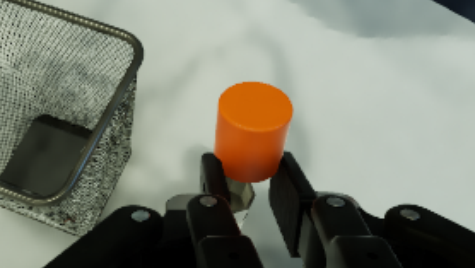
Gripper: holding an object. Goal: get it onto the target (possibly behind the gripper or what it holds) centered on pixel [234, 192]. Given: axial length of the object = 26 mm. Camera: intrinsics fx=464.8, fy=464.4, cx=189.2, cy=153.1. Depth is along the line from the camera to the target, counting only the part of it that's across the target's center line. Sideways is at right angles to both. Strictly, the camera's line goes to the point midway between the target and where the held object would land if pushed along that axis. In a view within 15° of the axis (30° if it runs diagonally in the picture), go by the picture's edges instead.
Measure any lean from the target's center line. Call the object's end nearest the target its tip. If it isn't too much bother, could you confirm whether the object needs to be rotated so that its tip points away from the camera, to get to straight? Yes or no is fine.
Yes
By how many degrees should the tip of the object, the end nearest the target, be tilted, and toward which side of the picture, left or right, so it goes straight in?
7° to the left
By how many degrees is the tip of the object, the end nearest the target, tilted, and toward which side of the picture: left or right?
7° to the right
